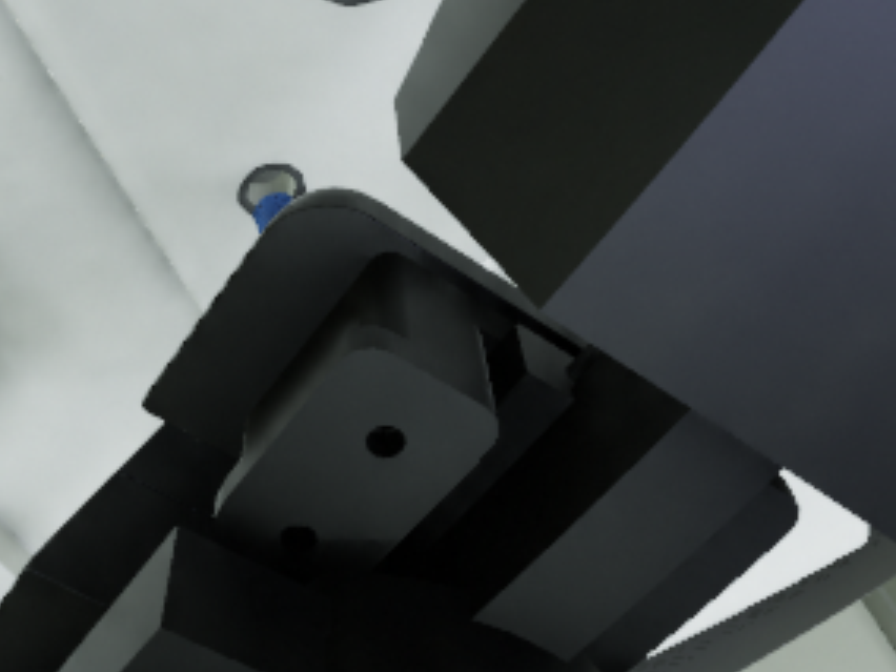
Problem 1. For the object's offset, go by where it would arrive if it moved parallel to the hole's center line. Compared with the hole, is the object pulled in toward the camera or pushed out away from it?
Pulled in
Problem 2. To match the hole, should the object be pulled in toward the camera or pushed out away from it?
Pushed out
